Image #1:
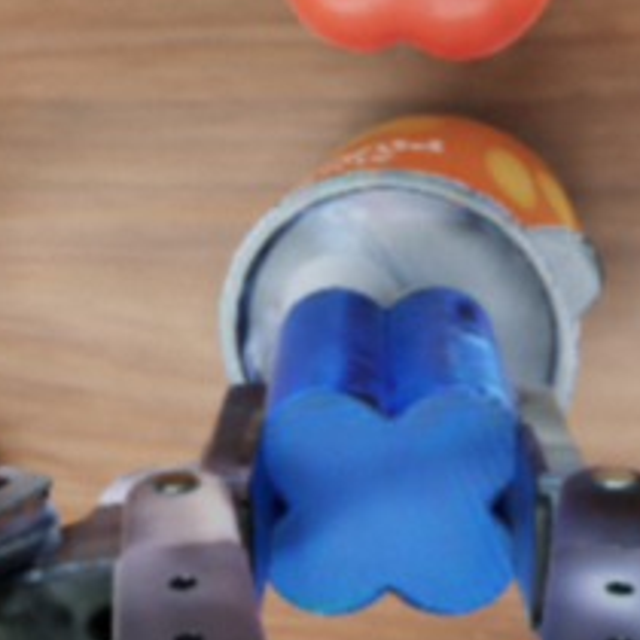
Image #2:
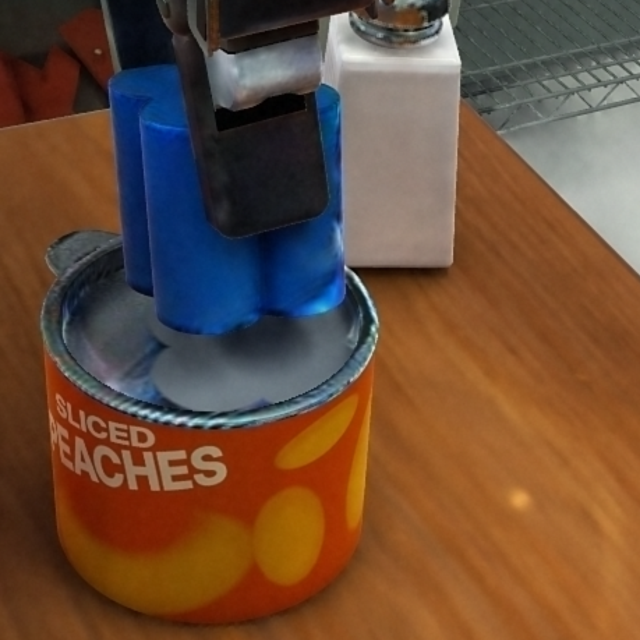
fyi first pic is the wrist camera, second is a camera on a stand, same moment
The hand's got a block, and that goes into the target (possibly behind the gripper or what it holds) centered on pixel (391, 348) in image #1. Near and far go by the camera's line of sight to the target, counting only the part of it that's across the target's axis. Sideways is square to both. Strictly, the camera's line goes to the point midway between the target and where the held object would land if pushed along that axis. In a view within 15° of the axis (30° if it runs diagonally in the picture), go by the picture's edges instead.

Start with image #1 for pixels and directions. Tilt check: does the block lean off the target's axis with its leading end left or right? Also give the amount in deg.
left, 11°
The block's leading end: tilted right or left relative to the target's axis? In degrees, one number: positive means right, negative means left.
-11
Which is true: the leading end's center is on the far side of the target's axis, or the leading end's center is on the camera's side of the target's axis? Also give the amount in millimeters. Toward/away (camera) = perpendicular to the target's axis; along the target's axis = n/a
far side, 4 mm
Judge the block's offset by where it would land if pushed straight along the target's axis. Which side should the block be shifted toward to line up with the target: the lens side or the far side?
the lens side
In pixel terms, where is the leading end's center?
(385, 385)
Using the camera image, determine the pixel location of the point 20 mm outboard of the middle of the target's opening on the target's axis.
(368, 395)
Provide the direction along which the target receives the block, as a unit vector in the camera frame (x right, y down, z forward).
[0.22, -0.36, 0.91]
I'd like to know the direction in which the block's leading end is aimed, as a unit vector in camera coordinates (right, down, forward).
[0.02, -0.38, 0.92]
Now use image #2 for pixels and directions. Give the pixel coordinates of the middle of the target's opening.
(212, 314)
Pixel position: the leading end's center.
(235, 287)
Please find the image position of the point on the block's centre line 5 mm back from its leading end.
(233, 263)
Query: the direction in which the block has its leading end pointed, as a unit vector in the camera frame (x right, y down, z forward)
[-0.03, 0.86, 0.51]
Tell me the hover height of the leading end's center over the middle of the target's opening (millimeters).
6 mm
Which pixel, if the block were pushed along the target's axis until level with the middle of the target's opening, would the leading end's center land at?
(234, 309)
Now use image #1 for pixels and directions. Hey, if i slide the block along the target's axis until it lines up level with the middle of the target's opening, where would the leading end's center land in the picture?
(391, 372)
